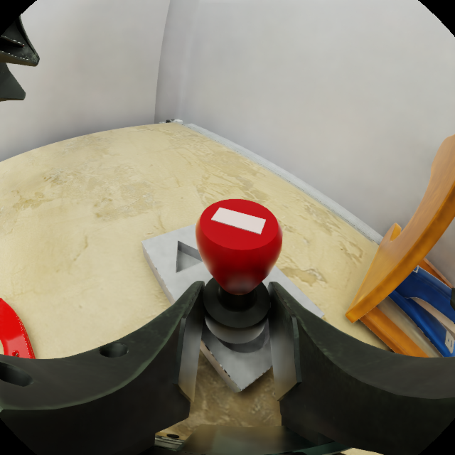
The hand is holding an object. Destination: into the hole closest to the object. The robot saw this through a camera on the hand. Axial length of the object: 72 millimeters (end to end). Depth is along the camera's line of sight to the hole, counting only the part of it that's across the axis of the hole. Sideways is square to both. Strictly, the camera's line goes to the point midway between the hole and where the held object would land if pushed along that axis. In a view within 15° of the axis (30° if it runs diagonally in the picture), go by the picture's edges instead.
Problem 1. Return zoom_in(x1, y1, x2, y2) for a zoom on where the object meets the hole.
zoom_in(130, 190, 320, 380)
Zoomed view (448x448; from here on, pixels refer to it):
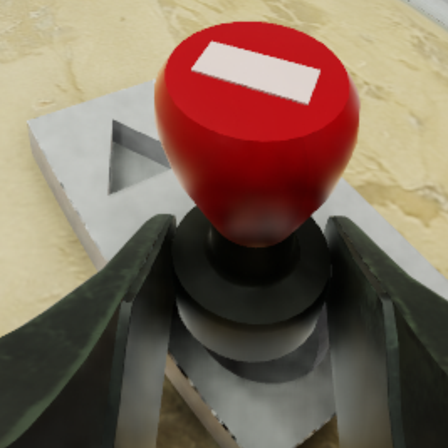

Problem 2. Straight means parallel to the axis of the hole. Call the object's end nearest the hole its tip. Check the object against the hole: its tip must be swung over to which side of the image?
Left

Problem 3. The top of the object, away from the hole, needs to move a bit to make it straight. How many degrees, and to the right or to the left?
11° to the right

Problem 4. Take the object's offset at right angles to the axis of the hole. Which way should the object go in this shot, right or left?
It should go right.

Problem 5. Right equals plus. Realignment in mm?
6 mm

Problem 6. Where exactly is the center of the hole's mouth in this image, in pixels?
(263, 313)

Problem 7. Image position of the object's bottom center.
(247, 295)

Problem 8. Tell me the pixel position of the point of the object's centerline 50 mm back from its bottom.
(246, 170)

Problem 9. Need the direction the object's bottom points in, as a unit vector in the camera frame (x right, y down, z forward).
[0.03, 0.78, 0.62]

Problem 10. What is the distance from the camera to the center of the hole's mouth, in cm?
13.4 cm

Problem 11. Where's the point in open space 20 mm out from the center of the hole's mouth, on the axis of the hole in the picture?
(282, 281)

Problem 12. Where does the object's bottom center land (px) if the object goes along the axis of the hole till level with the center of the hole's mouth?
(243, 302)

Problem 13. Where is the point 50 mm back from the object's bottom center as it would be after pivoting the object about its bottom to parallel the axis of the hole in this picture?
(303, 178)

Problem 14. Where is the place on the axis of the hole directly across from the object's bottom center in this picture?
(267, 306)
